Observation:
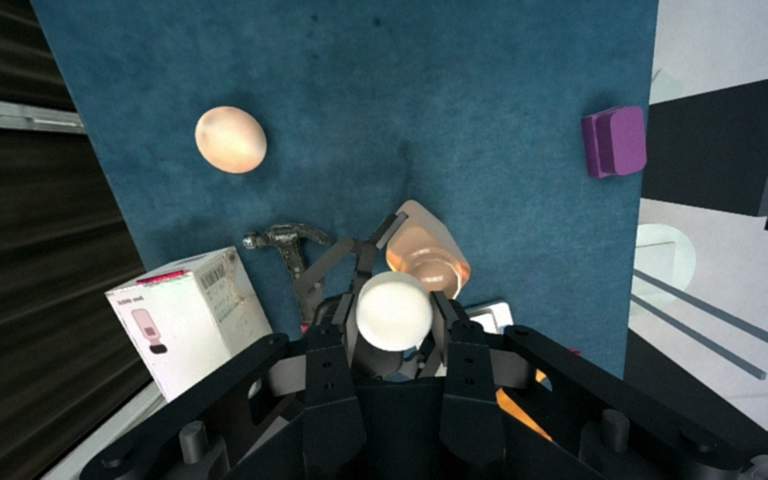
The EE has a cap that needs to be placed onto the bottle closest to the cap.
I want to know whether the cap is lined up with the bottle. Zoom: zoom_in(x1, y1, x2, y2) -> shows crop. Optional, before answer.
zoom_in(320, 150, 570, 400)
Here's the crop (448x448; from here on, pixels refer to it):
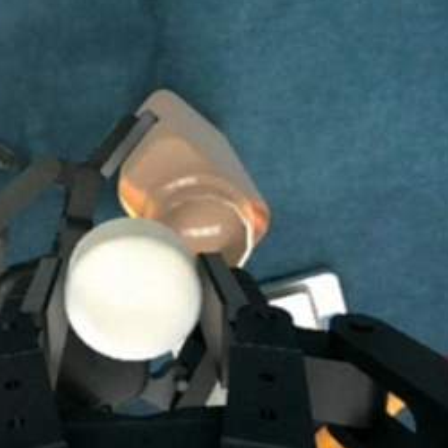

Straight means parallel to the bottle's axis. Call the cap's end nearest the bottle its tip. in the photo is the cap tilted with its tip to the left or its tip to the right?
left

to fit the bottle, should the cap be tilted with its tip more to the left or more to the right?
right

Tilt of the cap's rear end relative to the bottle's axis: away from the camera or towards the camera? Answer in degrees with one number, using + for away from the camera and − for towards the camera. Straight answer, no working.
-1

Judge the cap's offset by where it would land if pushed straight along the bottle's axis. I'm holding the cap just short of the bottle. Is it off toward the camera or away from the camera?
It's off away from the camera.

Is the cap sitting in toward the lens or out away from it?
out

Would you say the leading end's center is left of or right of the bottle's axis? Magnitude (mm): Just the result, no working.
24.1 mm left

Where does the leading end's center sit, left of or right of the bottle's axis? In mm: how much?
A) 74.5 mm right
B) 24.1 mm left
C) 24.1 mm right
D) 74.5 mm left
B
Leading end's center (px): (132, 276)
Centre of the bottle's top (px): (201, 240)
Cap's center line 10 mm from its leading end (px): (132, 292)
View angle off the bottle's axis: 26°
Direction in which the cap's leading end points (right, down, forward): [0.01, -0.27, 0.96]
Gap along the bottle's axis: 19.7 mm
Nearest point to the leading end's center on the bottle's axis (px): (208, 268)
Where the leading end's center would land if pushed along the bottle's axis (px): (133, 248)
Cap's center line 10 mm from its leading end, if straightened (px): (131, 293)
